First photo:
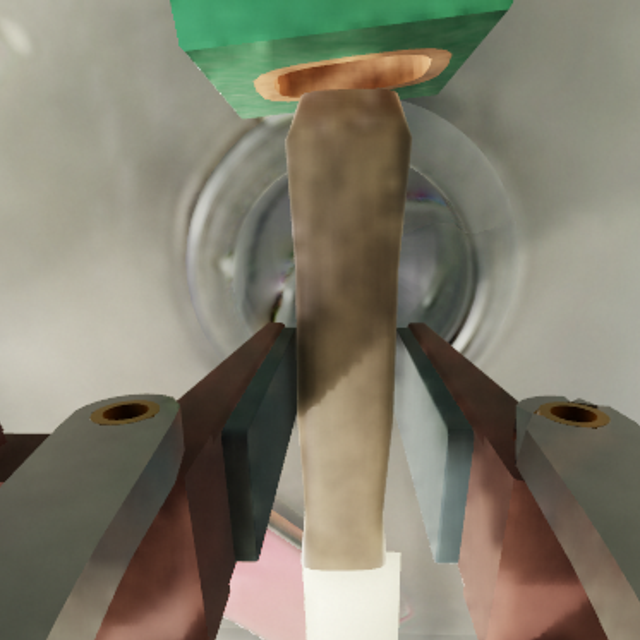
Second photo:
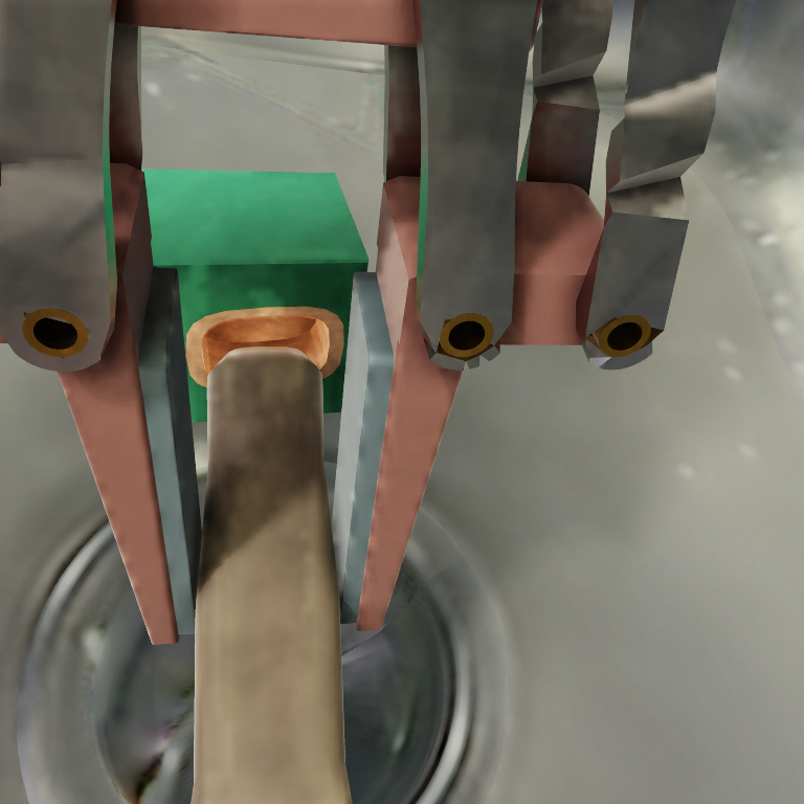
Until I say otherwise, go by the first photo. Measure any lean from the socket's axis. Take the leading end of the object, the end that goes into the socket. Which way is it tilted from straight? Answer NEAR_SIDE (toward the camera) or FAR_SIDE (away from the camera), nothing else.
FAR_SIDE
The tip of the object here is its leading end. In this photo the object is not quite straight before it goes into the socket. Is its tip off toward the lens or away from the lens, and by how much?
Away from the lens, 3.8°
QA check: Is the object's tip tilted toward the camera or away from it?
The tip is tilted 3.8° away from the camera.
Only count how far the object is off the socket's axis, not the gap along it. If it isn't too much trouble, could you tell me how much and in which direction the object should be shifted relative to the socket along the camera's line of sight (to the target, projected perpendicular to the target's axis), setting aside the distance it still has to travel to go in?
3 mm toward the camera
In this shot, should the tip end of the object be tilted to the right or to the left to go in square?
It should be tilted to the left.
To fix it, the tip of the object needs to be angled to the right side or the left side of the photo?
It needs to be angled to the left side.
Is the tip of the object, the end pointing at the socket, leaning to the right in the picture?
Yes
